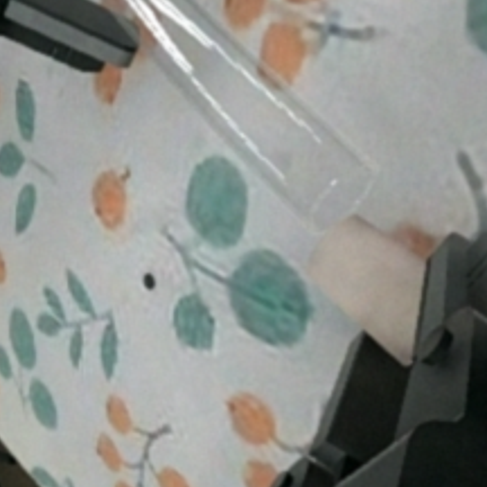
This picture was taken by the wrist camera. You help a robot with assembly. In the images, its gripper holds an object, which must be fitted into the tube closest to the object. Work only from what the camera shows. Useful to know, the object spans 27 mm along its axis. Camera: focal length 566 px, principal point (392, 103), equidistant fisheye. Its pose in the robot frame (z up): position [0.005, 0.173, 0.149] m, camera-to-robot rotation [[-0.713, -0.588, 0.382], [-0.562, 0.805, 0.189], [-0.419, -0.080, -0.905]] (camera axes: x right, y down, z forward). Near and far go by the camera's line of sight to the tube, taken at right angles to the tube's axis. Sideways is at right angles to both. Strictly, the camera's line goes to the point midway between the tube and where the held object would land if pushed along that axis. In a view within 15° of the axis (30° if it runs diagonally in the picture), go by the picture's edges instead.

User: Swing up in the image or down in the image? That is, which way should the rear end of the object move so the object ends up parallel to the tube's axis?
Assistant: down
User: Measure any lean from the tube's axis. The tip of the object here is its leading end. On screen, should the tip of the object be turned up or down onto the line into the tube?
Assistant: up
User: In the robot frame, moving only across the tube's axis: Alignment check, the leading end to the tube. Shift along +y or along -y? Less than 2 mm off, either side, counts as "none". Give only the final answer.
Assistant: -y
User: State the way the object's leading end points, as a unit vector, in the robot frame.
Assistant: [1.00, 0.08, 0.04]
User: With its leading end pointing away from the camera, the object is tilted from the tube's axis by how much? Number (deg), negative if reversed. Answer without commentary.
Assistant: 0
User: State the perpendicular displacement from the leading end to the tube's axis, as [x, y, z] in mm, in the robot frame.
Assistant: [0.0, -7.8, -3.2]
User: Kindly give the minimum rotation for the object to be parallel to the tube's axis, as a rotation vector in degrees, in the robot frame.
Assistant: [0, 3, -5]
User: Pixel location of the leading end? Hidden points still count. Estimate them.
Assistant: (331, 244)
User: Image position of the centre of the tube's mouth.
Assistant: (344, 199)
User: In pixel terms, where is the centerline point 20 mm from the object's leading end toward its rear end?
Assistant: (409, 306)
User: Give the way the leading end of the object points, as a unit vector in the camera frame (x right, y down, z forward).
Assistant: [-0.77, -0.53, 0.36]
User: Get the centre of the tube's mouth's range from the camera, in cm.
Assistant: 11.6 cm
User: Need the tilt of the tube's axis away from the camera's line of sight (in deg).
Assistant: 70°
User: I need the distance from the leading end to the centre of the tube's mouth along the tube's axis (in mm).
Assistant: 4.6 mm
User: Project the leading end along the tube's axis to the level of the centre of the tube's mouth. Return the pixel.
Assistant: (316, 229)
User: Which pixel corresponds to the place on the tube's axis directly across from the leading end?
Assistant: (360, 214)
